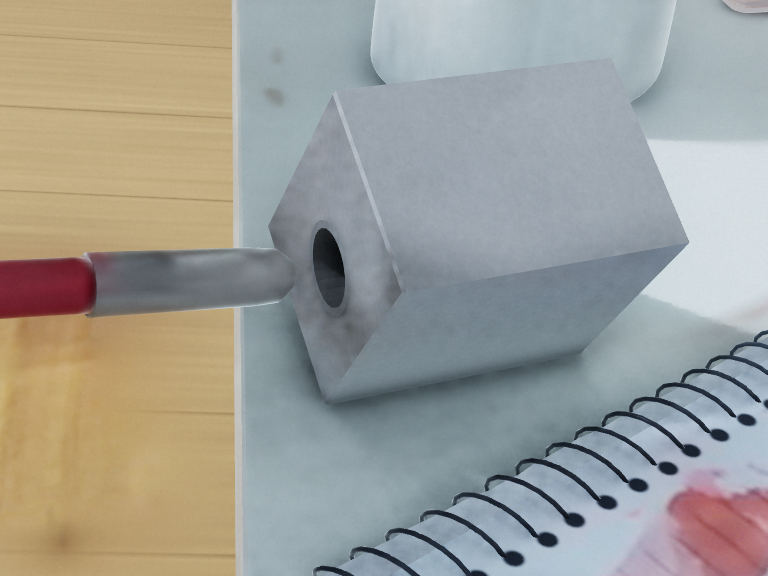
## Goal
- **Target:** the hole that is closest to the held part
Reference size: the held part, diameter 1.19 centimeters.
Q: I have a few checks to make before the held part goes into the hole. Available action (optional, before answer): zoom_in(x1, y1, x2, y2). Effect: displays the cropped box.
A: zoom_in(150, 110, 460, 420)
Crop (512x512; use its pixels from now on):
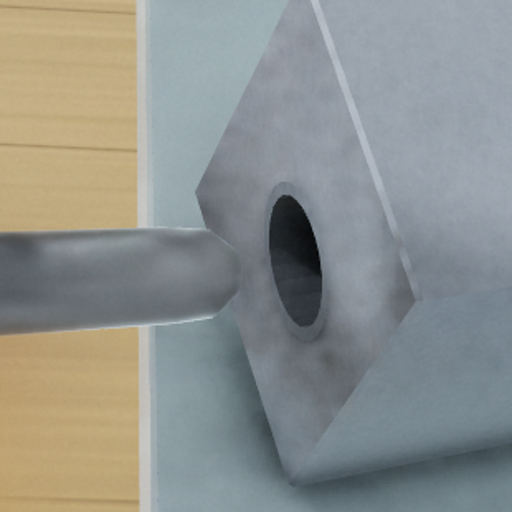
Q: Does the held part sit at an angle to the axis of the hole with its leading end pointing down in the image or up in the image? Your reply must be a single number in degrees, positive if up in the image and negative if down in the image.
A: -6
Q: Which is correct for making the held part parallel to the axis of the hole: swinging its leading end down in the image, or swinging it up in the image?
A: Up
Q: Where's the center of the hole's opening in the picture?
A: [295, 261]
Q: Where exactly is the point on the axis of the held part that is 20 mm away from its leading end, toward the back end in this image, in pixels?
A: [74, 280]
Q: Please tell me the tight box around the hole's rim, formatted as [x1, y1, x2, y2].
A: [269, 194, 322, 328]
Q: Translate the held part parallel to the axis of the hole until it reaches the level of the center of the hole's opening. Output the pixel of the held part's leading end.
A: [293, 262]
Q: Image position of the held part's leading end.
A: [236, 271]
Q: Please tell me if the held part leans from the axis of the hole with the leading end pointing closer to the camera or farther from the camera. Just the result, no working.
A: Farther
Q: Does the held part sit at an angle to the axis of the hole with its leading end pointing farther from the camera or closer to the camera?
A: Farther
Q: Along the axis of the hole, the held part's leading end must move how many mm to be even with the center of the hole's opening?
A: 7.2 mm
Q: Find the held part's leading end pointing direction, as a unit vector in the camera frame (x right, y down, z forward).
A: [0.88, -0.05, 0.46]
